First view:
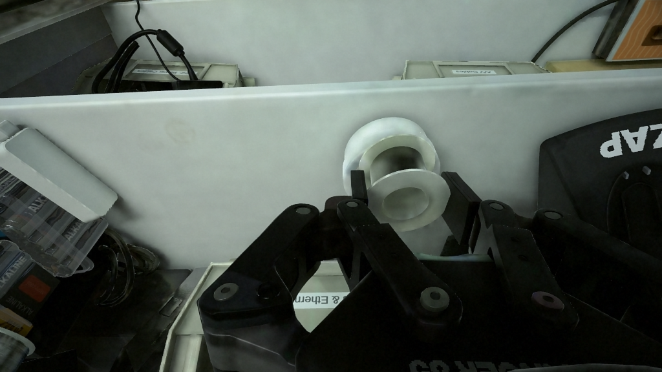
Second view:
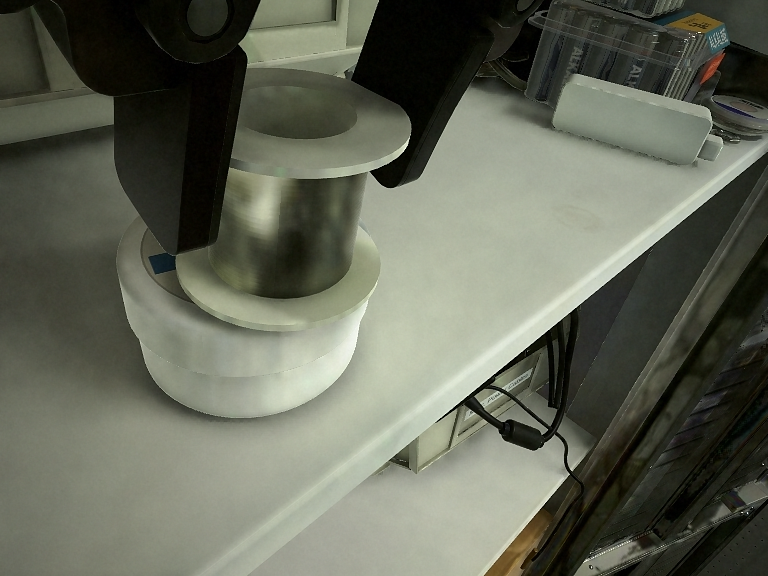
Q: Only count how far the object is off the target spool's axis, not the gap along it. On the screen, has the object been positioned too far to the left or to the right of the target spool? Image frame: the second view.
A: It has been positioned too far to the right.
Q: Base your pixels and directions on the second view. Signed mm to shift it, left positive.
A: 6.2 mm
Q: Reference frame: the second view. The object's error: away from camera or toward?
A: Toward the camera.
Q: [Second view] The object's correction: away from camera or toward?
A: Away from the camera.
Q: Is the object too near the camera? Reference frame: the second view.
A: Yes
